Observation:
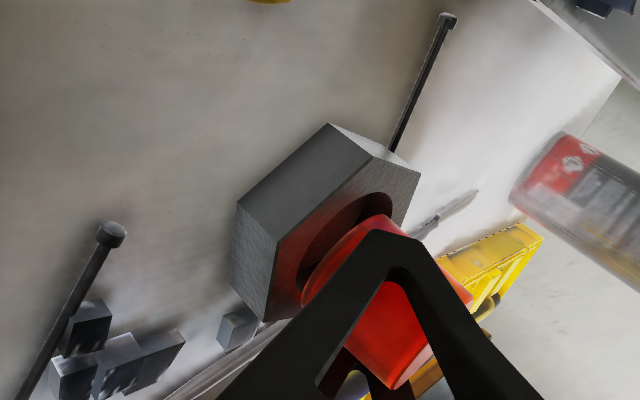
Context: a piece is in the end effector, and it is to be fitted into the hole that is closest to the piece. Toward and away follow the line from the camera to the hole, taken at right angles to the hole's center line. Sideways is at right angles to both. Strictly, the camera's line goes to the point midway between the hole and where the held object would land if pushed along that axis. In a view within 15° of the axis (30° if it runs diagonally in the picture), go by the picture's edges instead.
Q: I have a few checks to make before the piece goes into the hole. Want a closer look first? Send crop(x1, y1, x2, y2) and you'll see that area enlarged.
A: crop(230, 130, 470, 370)
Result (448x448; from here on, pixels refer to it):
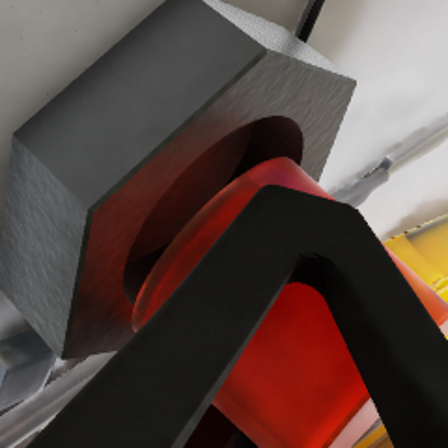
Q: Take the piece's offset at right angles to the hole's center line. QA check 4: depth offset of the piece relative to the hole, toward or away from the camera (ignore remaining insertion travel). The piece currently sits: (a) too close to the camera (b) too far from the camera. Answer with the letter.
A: b
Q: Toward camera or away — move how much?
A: 4 mm toward the camera.
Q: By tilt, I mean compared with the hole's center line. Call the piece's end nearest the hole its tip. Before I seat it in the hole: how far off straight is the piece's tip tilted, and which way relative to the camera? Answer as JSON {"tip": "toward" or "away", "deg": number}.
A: {"tip": "toward", "deg": 5}
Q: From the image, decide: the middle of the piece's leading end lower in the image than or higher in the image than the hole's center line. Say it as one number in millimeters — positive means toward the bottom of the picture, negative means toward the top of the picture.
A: 4
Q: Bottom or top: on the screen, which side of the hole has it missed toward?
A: bottom
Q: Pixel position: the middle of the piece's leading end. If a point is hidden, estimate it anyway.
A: (217, 248)
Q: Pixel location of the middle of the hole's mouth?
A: (217, 216)
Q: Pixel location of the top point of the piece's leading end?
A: (294, 163)
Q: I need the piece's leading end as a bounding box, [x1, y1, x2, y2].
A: [131, 157, 296, 335]
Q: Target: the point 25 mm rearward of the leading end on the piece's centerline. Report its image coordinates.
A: (338, 360)
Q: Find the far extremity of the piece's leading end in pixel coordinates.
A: (241, 269)
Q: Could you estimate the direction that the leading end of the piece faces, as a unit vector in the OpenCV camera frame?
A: [-0.68, -0.60, 0.41]
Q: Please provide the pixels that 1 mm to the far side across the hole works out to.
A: 2.6
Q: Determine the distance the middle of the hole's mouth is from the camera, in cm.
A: 14.5 cm
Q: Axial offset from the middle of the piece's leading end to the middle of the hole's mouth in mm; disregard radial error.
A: 2 mm
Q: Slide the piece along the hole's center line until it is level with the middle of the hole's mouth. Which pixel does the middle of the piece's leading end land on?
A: (209, 241)
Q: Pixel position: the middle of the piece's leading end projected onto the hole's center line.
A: (226, 224)
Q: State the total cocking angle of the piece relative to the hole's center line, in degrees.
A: 5 degrees
